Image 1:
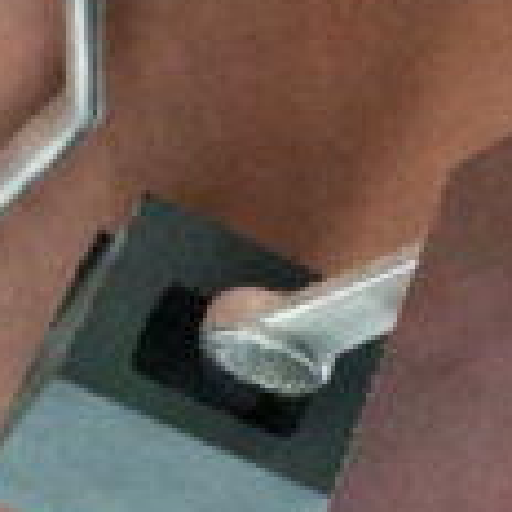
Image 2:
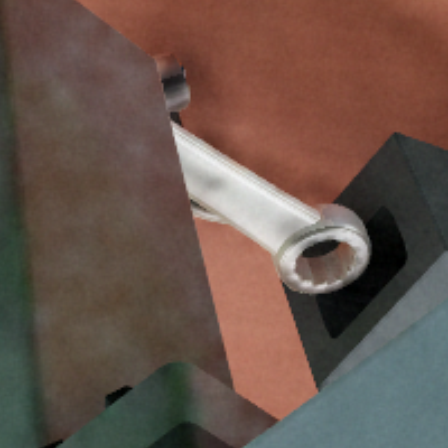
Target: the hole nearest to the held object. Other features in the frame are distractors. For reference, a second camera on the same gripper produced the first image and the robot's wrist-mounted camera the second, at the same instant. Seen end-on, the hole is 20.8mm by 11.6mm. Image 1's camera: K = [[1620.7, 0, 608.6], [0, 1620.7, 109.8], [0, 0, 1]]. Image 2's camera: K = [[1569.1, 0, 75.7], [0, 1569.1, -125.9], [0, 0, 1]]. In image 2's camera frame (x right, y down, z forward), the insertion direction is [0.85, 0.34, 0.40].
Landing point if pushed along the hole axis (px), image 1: (231, 360)
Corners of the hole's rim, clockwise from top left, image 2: (386, 200), (411, 258), (331, 344), (310, 285)
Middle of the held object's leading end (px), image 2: (352, 268)
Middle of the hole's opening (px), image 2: (359, 272)
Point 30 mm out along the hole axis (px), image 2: (200, 224)
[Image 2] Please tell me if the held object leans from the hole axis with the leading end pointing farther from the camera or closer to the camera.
Farther
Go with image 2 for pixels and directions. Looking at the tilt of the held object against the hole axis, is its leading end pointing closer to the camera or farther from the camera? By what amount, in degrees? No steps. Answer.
Farther, 7°
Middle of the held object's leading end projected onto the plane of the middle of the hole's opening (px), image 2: (359, 271)
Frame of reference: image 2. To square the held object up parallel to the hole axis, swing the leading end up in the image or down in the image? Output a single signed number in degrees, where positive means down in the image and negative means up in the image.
-11
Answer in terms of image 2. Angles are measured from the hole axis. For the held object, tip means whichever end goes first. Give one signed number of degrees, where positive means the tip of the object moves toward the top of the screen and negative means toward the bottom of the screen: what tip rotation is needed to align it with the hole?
11
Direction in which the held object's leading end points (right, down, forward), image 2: [0.72, 0.52, 0.46]
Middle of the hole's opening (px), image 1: (229, 361)
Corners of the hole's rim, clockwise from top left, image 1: (166, 278), (328, 354), (293, 444), (124, 367)
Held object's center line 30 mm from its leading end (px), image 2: (220, 186)
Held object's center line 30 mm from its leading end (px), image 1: (383, 294)
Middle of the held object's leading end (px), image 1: (235, 356)
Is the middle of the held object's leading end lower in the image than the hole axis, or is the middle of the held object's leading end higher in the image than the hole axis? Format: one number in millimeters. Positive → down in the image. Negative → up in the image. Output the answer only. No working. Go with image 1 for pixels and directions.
-0.1
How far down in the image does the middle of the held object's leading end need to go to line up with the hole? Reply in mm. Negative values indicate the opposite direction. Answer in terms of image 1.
0.1
